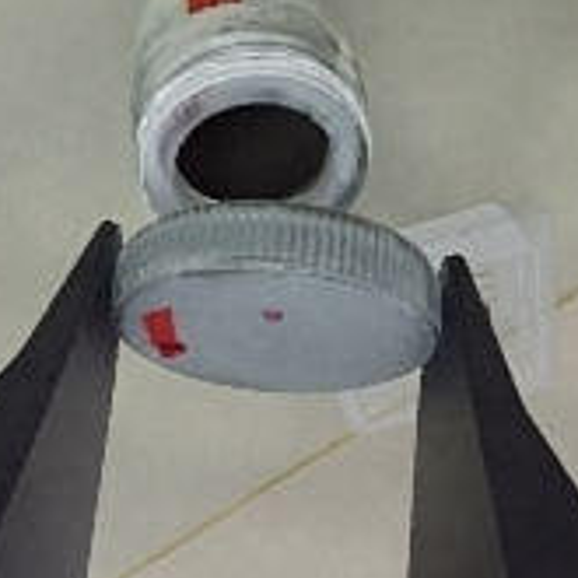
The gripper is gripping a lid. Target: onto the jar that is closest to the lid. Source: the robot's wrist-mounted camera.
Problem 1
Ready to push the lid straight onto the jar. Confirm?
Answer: Not yet. Swing the lid's back end 11.6 degrees to the right and 15.7 degrees toward the viewer, pivoting on its leading end. Then guide it straight on.
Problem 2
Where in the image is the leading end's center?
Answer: [275, 285]
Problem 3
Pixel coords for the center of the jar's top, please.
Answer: [255, 176]
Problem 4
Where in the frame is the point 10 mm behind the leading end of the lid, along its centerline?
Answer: [270, 341]
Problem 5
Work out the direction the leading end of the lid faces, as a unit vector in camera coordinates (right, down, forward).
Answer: [0.10, -0.90, 0.43]
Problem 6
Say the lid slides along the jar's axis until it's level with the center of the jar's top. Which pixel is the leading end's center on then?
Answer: [259, 177]
